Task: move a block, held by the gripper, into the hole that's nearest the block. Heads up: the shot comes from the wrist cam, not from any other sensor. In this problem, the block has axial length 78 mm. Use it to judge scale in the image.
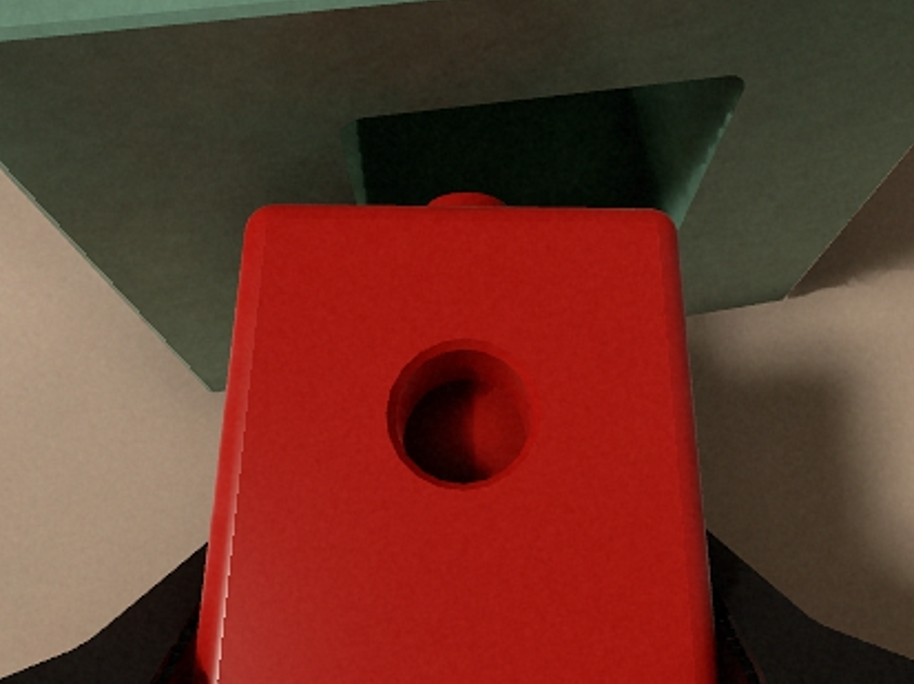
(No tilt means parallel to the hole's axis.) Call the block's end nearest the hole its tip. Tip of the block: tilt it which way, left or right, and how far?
9° to the left
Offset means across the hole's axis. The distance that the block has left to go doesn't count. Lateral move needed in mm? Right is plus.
7 mm
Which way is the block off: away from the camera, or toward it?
toward
